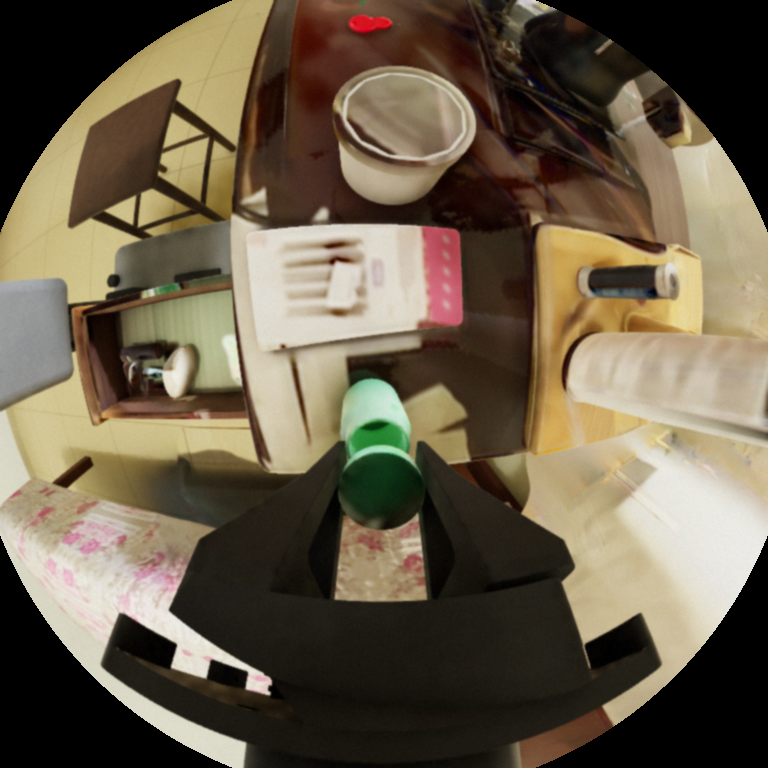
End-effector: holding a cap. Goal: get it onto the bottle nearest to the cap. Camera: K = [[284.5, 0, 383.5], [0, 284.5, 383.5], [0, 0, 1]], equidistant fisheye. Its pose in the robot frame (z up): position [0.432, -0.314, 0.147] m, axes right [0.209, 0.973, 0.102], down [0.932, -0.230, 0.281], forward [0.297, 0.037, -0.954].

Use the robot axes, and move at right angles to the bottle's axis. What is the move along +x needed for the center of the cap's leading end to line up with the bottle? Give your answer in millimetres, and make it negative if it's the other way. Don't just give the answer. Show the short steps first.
Move right ≈ 1.1 mm, along [0.08, 1.00, 0.00]
Move farther from the camera ≈ -10.3 mm, along [1.00, -0.08, 0.00]
x: 1.1 × 0.08 + -10.3 × 1.0 = -10.2 mm
Answer: -10.2
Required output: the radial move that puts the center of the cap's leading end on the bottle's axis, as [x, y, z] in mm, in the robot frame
[-10.2, 1.9, 0.0]
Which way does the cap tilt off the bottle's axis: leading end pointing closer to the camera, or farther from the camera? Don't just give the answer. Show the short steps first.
Leading end at (381, 482)
10 mm back along its center line: (381, 492)
If it were straight, that would be at (384, 499)
The difference has a component of 6.1 px closer to the camera
At about 2.23 px/mm, that's 6.1 / 2.23 = 2.7 mm
Its tail end leans asin(2.7 / 10) = 16° that way, so its leading end points farther from the camera
Answer: Farther
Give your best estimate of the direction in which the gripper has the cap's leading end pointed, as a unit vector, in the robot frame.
[0.28, 0.02, -0.96]
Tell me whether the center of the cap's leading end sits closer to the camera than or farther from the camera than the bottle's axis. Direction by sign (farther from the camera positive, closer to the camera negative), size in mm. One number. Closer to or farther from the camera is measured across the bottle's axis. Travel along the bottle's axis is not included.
10.3
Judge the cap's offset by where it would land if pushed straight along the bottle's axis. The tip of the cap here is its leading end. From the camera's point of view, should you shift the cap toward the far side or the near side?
The near side
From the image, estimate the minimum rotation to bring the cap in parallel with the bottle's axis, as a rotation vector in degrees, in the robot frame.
[-1, 16, 0]
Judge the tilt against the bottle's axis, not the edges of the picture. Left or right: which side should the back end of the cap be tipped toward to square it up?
Right
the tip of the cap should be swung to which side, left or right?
left
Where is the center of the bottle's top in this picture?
(378, 448)
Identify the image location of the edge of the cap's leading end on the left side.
(342, 487)
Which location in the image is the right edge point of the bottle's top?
(410, 442)
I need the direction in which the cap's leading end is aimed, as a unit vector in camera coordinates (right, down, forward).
[-0.02, -0.02, 1.00]
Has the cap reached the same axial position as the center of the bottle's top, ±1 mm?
No
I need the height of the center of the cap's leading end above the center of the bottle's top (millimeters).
8.3
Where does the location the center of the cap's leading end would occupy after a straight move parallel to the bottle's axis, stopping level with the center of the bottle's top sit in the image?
(379, 470)
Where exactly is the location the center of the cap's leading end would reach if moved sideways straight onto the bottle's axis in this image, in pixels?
(380, 459)
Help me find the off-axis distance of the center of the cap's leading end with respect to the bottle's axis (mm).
10.4
